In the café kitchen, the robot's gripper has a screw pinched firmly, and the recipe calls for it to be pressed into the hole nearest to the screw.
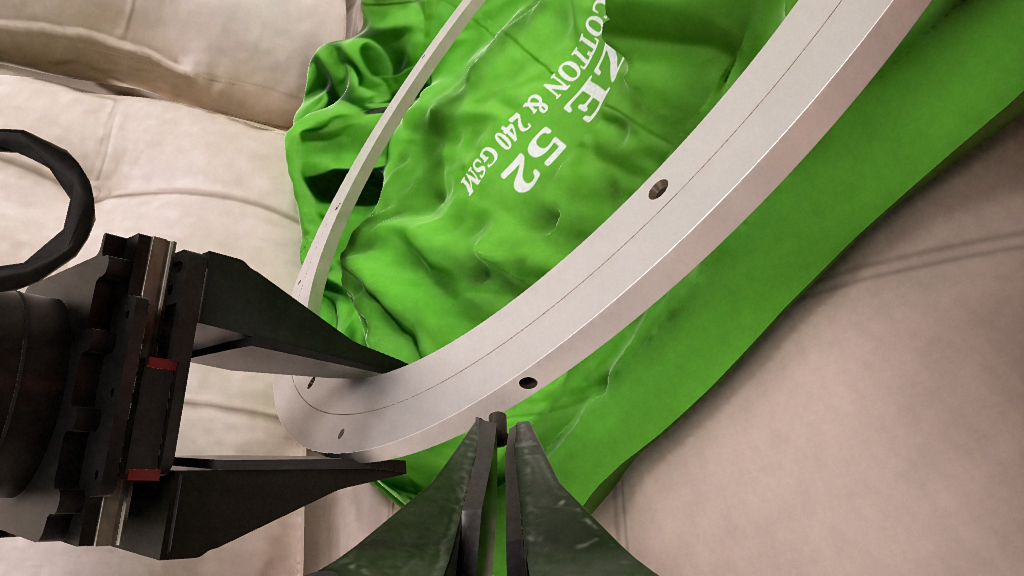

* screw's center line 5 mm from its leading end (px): [498, 434]
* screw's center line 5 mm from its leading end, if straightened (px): [496, 435]
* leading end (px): [497, 417]
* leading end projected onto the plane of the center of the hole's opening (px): [499, 386]

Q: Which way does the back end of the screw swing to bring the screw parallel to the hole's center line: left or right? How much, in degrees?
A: 3.6° left

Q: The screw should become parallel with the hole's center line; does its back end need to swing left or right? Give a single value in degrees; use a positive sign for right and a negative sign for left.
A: -3.6
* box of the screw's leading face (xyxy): [488, 411, 506, 422]

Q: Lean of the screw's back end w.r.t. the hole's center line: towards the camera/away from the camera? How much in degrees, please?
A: 0.8° towards

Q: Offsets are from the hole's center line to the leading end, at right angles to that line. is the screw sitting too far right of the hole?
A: no

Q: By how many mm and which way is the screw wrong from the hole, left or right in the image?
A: 7 mm left
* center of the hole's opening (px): [528, 383]

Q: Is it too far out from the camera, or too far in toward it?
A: Too far out from the camera, 1 mm.

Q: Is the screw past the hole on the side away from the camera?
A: Yes
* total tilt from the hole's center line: 3.6°
